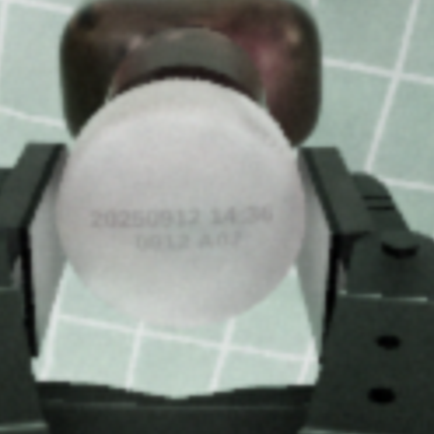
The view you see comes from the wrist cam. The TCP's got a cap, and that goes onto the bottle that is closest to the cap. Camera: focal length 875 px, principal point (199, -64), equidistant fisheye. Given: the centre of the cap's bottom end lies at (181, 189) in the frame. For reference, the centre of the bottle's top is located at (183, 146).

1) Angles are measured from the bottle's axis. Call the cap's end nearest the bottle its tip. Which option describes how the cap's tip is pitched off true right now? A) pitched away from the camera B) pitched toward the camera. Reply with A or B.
A

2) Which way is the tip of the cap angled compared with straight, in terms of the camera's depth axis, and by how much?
Away from the camera, 5°

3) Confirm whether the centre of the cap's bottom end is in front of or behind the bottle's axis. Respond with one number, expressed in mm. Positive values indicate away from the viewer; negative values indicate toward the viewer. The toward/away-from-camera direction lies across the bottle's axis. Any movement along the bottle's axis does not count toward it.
0.3

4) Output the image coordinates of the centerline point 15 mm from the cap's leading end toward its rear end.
(180, 225)

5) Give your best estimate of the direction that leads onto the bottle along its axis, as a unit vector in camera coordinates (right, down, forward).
[0.02, -0.20, 0.98]

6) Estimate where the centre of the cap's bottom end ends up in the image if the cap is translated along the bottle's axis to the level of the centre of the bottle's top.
(185, 148)

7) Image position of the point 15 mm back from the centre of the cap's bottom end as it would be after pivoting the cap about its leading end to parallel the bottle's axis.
(177, 232)
